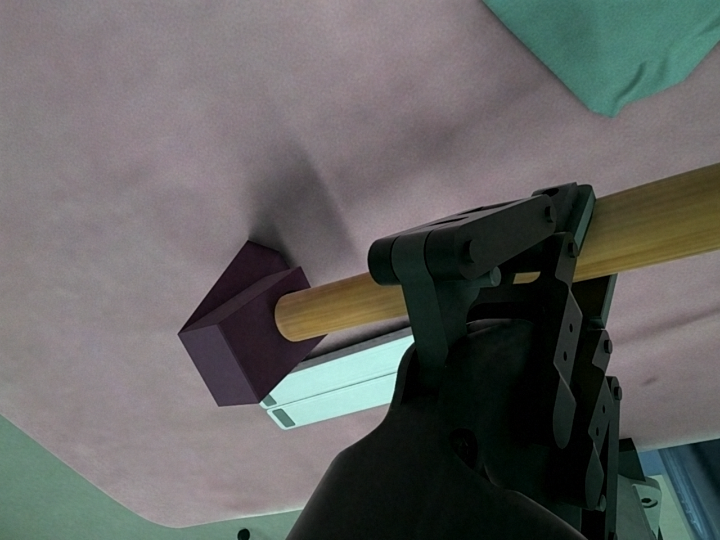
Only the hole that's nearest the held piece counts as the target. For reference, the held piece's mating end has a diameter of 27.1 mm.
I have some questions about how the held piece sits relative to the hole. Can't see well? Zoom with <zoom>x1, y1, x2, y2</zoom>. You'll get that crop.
<zoom>220, 210, 470, 460</zoom>
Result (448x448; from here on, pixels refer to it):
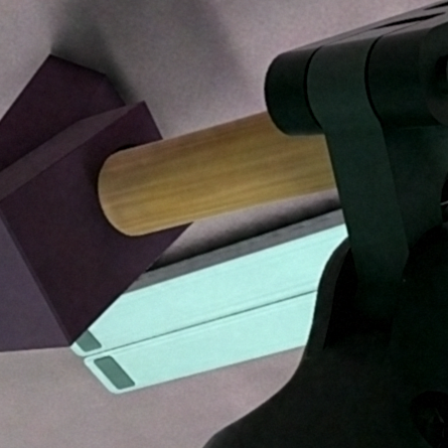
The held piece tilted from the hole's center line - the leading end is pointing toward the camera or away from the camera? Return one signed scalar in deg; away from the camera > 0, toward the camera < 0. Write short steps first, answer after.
If it were straight, the held piece would be seen about 46° from end-on
It's seen about 49° from end-on
Its rear end leans 49 - 46 = 3° away from the camera, so its leading end points toward the camera
Answer: -3
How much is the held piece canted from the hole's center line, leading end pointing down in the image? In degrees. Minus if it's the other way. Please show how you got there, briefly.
Leading end at (125, 194)
50 mm back along its center line: (255, 160)
If it were straight, that would be at (250, 165)
The difference has a component of 4.3 px up in the image
At about 3.52 px/mm, that's 4.3 / 3.52 = 1.2 mm
Its rear end leans asin(1.2 / 50) = 1° that way, so its leading end points down in the image
Answer: 1
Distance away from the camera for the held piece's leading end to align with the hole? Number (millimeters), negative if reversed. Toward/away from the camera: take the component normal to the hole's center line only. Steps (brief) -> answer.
Leading end at (125, 194), hole at (136, 184)
Gap along the axis ≈ 7.3 mm
Pushed straight in, it lands at (109, 197)
Its miss has a component of 29.5 px toward the camera
Scale that way ≈ 2.14 px/mm
Offset = 29.5 / 2.14 = 13.8 mm
Answer: 13.8
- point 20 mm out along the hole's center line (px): (181, 174)
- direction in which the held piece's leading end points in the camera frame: [-0.83, 0.25, 0.50]
